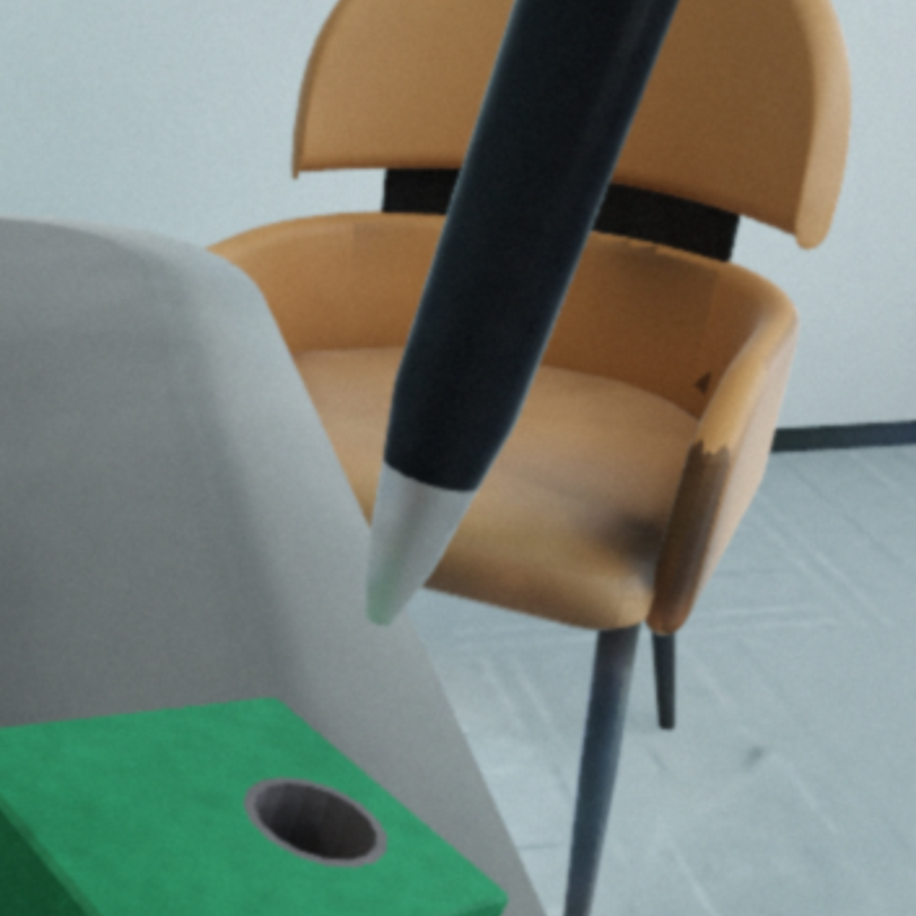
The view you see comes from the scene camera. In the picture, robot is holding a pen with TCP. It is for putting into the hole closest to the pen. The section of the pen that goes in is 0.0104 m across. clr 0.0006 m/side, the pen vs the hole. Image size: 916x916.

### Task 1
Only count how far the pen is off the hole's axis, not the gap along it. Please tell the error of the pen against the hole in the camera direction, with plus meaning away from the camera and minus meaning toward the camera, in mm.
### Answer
+3.1 mm
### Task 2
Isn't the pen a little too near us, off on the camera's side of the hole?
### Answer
No
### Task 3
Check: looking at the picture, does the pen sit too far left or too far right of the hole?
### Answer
Too far left
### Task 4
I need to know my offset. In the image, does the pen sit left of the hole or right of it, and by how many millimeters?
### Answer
Left of it, 1.1 mm
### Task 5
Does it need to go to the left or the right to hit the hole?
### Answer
right
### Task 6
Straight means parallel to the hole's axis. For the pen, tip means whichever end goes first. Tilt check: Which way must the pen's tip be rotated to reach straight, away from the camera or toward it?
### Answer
The tip must be rotated 1.6° toward the camera.
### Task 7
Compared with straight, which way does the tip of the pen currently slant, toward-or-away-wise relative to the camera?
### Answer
Away from the camera
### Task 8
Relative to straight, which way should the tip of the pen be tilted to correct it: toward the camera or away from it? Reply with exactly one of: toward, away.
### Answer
toward
